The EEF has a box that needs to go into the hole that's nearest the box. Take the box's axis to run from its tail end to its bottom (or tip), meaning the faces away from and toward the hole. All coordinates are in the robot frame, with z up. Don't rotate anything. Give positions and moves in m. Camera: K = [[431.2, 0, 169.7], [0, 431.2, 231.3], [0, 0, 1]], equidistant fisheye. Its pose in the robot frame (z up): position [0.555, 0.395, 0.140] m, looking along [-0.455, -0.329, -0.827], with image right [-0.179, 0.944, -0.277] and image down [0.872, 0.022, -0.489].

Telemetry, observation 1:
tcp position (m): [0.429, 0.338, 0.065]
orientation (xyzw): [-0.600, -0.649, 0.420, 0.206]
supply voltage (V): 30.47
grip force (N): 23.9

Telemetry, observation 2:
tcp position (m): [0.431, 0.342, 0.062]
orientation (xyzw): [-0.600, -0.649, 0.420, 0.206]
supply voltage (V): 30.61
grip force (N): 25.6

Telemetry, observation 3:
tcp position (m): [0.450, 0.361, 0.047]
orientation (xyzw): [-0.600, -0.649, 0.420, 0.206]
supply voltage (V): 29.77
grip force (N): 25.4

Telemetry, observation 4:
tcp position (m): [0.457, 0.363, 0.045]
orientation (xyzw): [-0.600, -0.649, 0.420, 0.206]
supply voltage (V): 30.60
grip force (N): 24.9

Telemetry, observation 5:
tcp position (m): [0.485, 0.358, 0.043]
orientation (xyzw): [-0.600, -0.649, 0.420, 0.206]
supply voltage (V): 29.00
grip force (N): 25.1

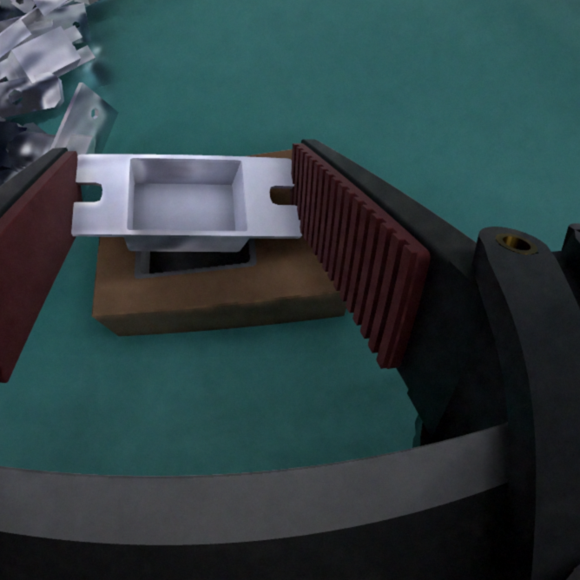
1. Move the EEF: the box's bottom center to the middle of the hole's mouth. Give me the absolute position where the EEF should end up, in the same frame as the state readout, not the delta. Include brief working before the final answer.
Now at [0.485, 0.358, 0.043]
Move by [0.000, 0.000, -0.011]
x: 0.485 + 0.000 = 0.485
y: 0.358 + 0.000 = 0.358
z: 0.043 - 0.011 = 0.032
=> [0.485, 0.358, 0.032]

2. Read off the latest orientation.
[-0.600, -0.649, 0.420, 0.206]
